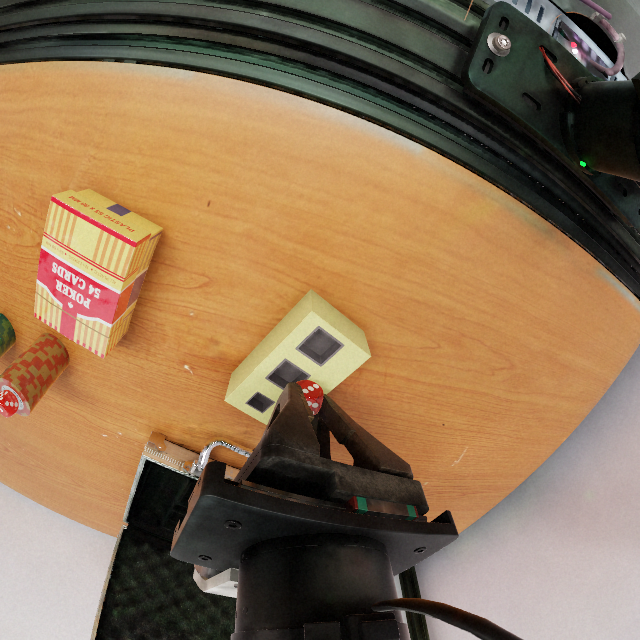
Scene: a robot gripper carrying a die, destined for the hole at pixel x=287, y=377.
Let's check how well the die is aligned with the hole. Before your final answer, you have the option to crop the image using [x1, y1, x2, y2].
[260, 310, 370, 420]
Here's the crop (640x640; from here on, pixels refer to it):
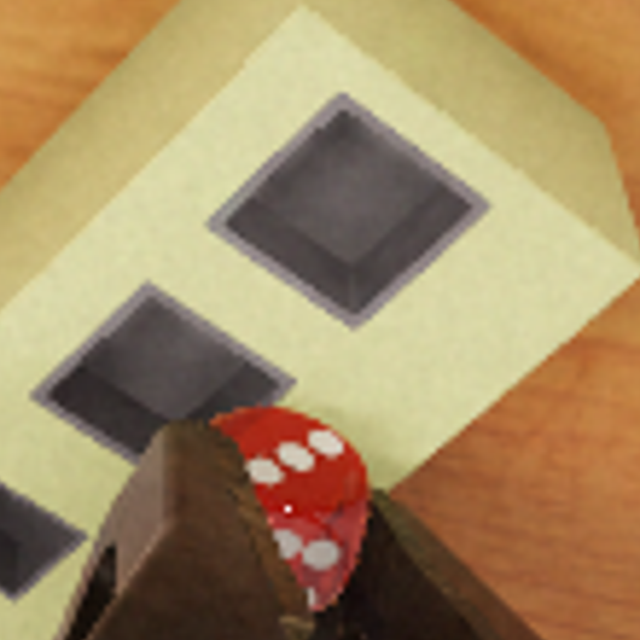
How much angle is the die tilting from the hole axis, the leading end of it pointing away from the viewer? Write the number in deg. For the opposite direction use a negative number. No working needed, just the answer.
+2
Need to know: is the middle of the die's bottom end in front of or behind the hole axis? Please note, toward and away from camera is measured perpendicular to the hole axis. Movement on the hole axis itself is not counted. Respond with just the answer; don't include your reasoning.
In front
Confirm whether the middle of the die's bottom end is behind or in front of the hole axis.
In front
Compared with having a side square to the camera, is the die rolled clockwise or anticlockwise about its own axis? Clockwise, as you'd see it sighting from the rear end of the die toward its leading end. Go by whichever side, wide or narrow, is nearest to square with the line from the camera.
Clockwise
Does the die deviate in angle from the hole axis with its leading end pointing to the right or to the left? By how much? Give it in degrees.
Left, 1°
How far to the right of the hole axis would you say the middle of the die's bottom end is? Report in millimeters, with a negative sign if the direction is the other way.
+11.3
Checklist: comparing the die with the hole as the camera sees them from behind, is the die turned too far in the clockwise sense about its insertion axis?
No
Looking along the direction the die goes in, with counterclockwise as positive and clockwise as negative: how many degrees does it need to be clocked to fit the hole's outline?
-21°
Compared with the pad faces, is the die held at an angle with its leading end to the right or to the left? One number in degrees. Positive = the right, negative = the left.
0
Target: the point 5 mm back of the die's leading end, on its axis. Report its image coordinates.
[267, 494]
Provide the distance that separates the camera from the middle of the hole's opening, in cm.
21.4 cm
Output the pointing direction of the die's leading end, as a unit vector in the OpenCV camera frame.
[-0.07, -0.47, 0.88]
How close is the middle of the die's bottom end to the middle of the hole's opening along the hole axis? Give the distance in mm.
16.7 mm
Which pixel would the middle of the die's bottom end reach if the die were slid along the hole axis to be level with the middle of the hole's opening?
[264, 363]
